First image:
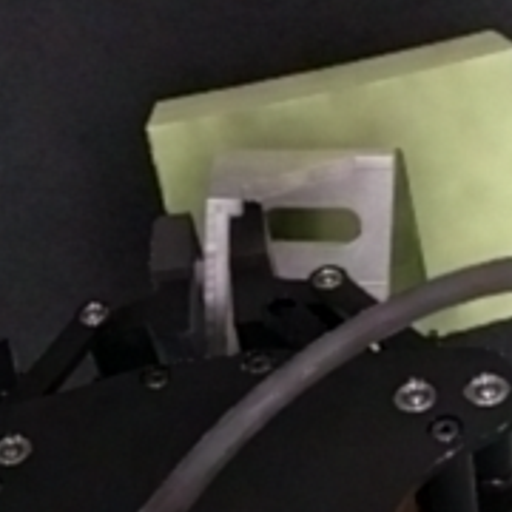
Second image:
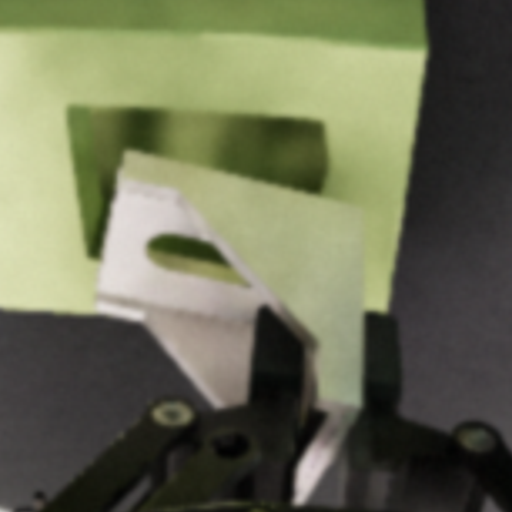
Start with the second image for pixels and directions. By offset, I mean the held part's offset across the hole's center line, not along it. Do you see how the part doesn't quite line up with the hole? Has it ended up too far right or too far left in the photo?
It's ended up too far right.

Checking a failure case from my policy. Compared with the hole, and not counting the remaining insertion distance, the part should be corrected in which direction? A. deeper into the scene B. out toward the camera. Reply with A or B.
B

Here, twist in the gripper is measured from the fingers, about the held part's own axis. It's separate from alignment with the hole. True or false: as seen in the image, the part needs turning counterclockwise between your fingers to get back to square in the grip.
True

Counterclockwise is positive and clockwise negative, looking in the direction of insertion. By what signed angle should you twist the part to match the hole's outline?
+13°

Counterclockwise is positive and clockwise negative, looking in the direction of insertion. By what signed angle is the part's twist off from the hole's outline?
-13°
